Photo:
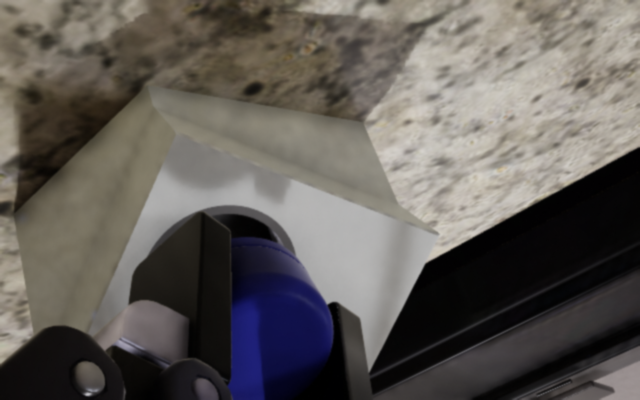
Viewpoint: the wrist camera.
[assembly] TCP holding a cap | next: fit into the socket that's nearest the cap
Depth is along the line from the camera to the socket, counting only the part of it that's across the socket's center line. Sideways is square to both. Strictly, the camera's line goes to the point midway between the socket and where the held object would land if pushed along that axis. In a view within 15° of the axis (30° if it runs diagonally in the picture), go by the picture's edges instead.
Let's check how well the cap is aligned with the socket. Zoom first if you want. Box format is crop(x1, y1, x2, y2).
crop(90, 70, 420, 400)
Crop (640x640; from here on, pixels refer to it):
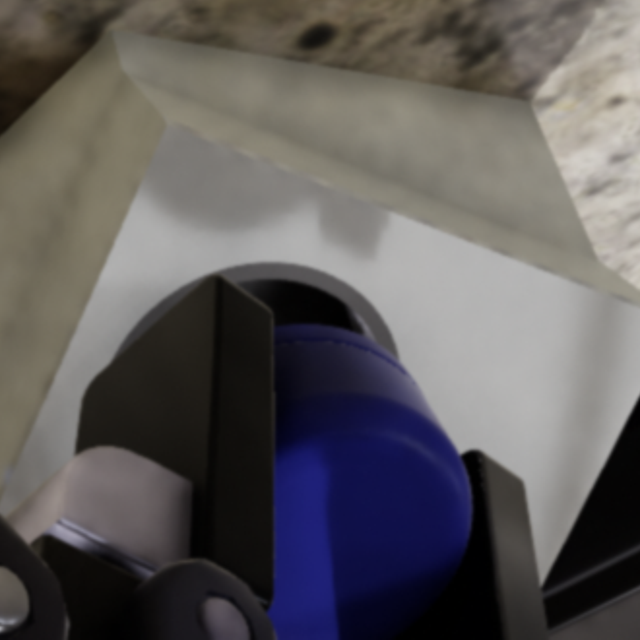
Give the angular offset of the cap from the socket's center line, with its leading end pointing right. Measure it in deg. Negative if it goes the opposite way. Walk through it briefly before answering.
Leading end at (287, 453)
10 mm back along its center line: (310, 504)
If it were straight, that would be at (317, 498)
The difference has a component of 8.6 px left
At about 10.15 px/mm, that's 8.6 / 10.15 = 0.8 mm
Its back end leans asin(0.8 / 10) = 5° that way, so its leading end points right
Final answer: 5
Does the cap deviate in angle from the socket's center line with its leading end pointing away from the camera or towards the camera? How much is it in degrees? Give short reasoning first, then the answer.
Leading end at (287, 453)
10 mm back along its center line: (310, 504)
If it were straight, that would be at (317, 498)
The difference has a component of 0.8 px away from the camera
At about 8.27 px/mm, that's 0.8 / 8.27 = 0.1 mm
Its back end leans asin(0.1 / 10) = 1° that way, so its leading end points towards the camera
Final answer: 1° towards
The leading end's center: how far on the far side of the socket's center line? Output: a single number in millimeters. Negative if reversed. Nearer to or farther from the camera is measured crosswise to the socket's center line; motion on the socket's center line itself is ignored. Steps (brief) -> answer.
Leading end at (287, 453), socket at (255, 409)
Gap along the axis ≈ 14.9 mm
Pushed straight in, it lands at (249, 394)
Its miss has a component of 15.3 px towards the camera
Scale that way ≈ 7.54 px/mm
Offset = 15.3 / 7.54 = 2.0 mm
Final answer: -2.0
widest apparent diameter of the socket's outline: 282 px
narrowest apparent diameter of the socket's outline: 240 px
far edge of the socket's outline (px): (318, 506)
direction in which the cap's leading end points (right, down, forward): [-0.32, -0.39, 0.87]
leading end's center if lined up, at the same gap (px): (293, 469)
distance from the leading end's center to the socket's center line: 2.1 mm
